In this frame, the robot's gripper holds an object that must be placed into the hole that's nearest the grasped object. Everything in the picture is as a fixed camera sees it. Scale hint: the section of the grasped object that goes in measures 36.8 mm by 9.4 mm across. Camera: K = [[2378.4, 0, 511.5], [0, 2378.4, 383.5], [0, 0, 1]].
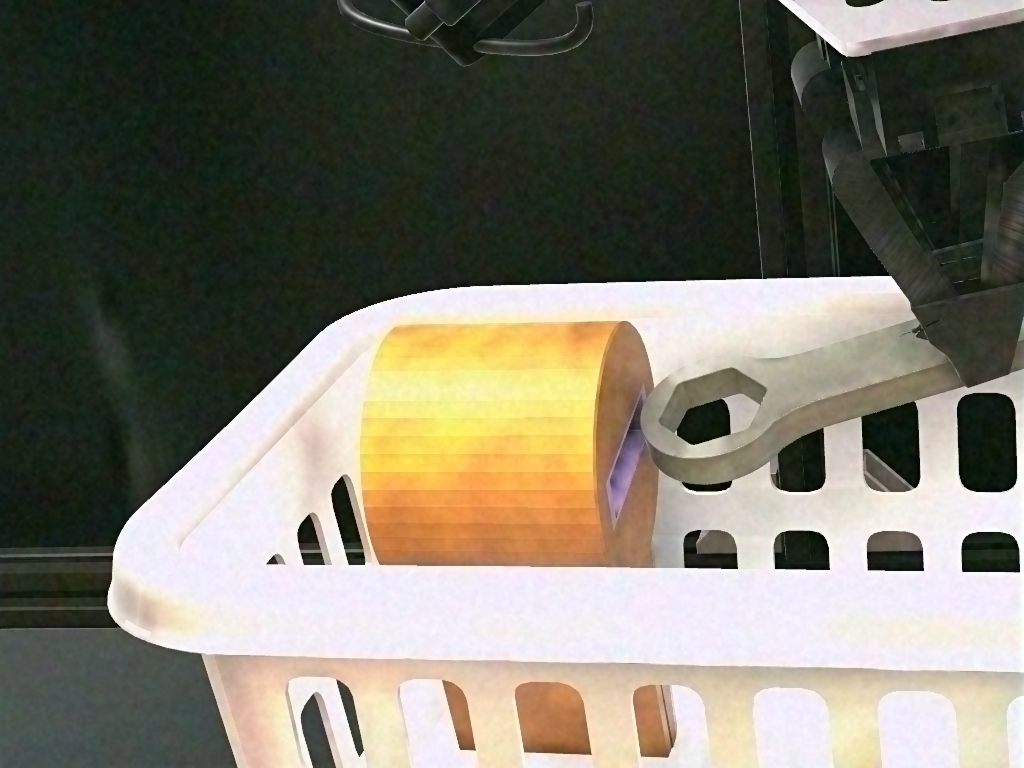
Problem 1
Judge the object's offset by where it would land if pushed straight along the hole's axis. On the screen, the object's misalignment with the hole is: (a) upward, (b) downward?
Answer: (a) upward
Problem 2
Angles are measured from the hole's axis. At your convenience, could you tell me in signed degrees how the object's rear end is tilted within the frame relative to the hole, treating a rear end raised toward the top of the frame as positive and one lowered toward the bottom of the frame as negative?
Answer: +16°
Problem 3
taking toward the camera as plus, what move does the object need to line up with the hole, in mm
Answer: +8.3 mm
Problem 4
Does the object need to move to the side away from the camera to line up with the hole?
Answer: No
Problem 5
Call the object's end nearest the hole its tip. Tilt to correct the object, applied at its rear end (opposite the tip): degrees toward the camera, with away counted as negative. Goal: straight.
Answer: 8°
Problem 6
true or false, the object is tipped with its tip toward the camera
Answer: true
